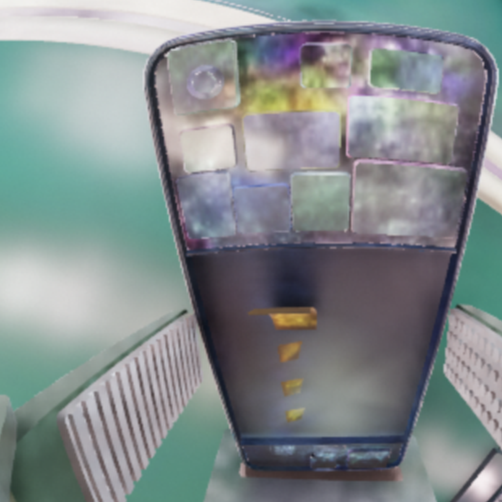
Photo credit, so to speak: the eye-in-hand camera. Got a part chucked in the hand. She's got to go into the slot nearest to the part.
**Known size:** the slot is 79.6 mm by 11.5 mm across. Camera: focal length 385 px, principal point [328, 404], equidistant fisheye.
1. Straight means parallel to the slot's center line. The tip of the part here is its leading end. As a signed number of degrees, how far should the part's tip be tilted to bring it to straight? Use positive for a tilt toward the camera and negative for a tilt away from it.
+19°
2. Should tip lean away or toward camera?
toward
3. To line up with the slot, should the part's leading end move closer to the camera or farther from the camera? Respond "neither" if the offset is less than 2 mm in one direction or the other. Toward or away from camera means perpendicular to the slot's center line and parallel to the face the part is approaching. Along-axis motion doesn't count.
neither
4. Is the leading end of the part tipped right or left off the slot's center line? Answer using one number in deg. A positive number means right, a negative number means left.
+3
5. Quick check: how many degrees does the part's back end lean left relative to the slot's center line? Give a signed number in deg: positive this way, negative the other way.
+3
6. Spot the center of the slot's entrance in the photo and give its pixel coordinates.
[322, 471]
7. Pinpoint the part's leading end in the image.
[323, 466]
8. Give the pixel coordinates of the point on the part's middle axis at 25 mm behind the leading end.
[322, 437]
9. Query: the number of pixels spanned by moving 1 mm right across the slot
2.1
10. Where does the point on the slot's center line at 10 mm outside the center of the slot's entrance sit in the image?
[323, 456]
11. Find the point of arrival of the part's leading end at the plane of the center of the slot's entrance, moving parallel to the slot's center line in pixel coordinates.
[322, 471]
